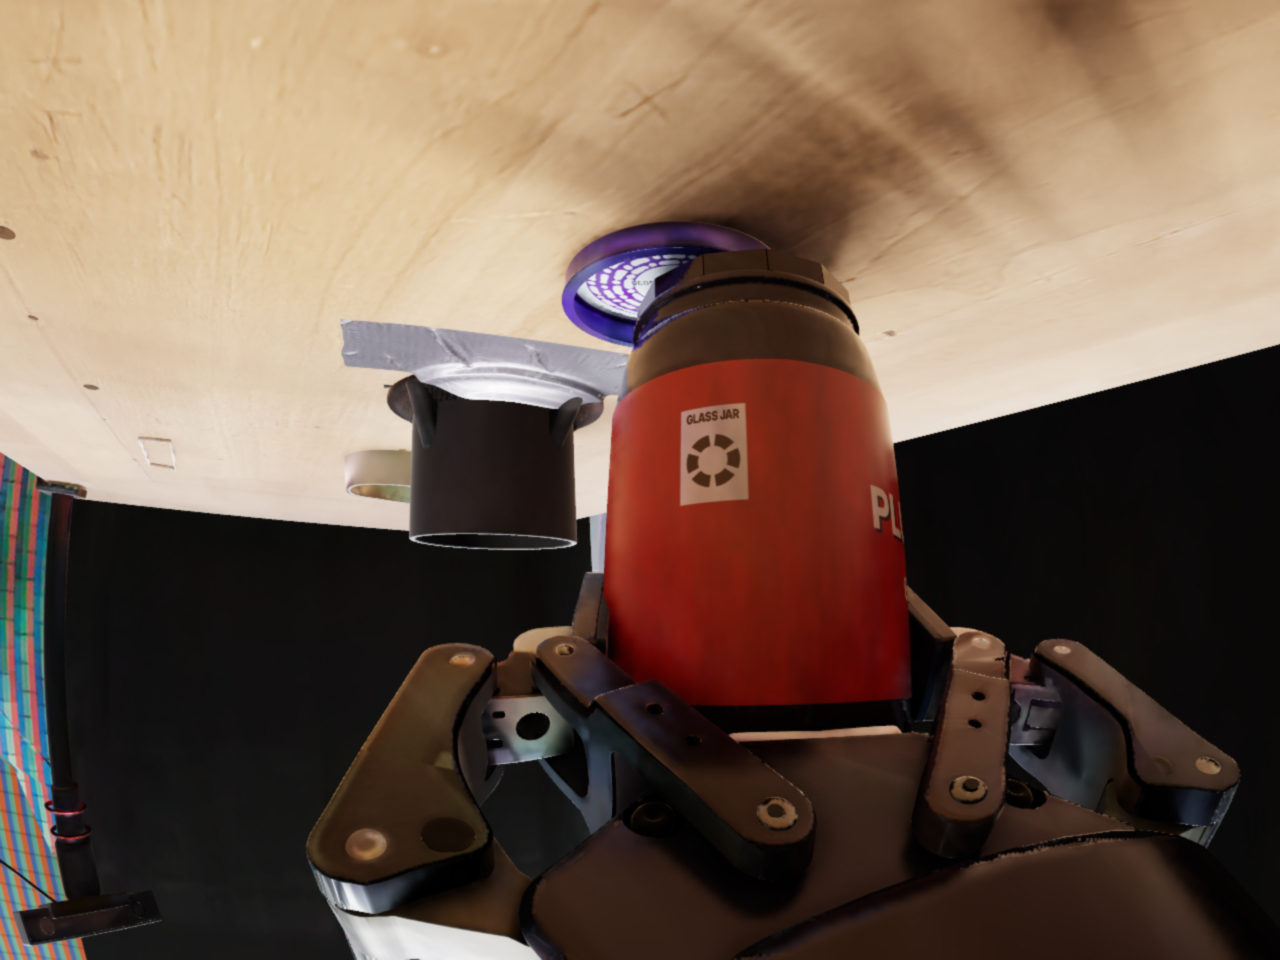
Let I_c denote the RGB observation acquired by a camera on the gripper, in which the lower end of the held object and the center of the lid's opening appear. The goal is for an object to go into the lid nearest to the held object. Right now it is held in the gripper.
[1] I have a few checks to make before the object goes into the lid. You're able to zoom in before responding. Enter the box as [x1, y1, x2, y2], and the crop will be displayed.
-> [300, 110, 1080, 890]
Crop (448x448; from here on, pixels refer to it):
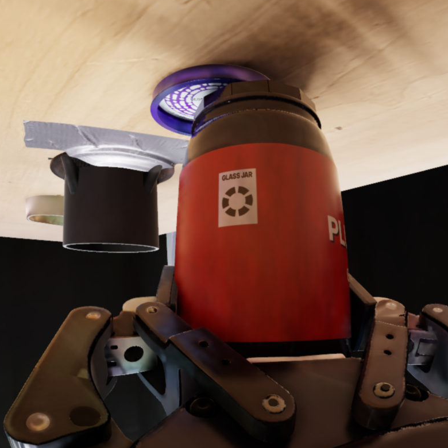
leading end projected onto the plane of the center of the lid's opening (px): x=254, y=105

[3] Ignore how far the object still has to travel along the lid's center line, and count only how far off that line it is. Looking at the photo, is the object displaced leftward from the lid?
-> No

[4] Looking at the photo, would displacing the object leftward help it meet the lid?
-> Yes
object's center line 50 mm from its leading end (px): x=259, y=213

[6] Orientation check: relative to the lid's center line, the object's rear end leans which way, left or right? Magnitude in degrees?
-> left, 1°

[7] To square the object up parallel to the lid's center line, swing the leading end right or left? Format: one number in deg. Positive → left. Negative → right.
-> 1
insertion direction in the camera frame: [-0.01, -0.98, 0.19]

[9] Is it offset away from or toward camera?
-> Toward

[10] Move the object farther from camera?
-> Yes
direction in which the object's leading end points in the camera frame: [0.03, -0.95, 0.33]

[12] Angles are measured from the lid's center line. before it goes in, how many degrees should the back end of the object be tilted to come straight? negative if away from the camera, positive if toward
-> -8°

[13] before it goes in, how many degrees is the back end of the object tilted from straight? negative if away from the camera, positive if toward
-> +8°
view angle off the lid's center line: 64°
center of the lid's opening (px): x=215, y=112
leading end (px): x=255, y=116
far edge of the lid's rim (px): x=219, y=135
